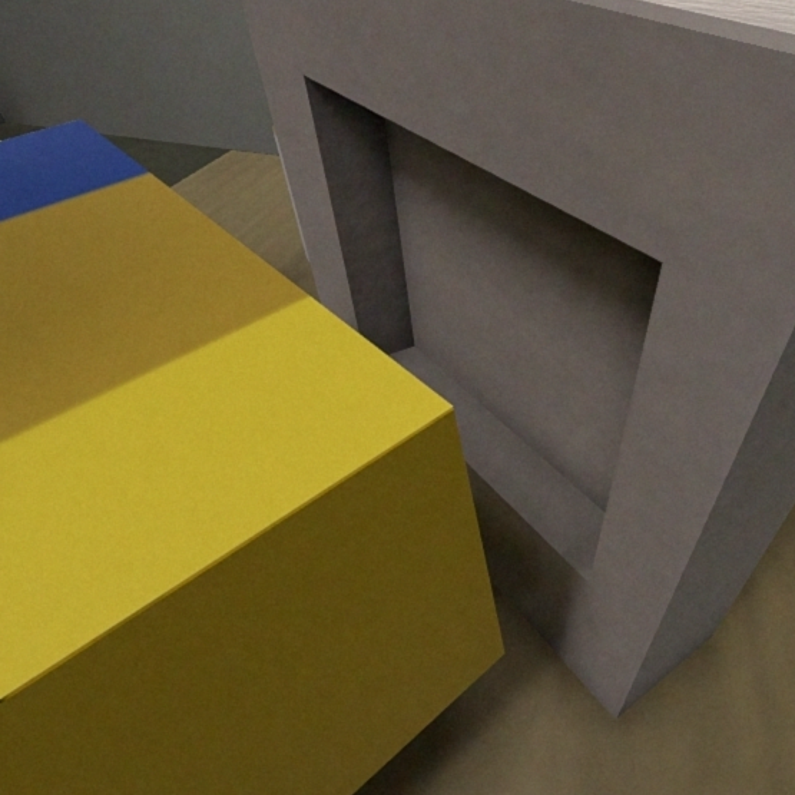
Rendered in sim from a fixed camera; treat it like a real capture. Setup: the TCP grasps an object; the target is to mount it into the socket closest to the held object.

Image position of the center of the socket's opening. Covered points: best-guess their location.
[449, 334]
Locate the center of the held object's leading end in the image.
[309, 407]
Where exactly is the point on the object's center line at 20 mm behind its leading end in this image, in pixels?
[184, 478]
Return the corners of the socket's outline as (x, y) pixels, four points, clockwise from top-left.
[303, 74], [662, 262], [589, 582], [365, 362]
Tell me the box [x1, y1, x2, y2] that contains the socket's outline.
[303, 74, 662, 582]
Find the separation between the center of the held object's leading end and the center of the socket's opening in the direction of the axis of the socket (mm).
27 mm
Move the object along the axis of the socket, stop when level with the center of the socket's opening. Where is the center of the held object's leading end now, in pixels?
[458, 354]
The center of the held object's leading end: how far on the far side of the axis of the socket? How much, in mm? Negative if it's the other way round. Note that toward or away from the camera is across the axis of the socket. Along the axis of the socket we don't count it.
-1
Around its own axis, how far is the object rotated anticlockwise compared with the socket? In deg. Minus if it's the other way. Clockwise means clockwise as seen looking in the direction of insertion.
-2
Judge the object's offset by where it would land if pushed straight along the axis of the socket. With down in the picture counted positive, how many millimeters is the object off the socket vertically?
4 mm
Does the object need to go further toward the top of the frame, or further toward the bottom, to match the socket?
Further toward the top
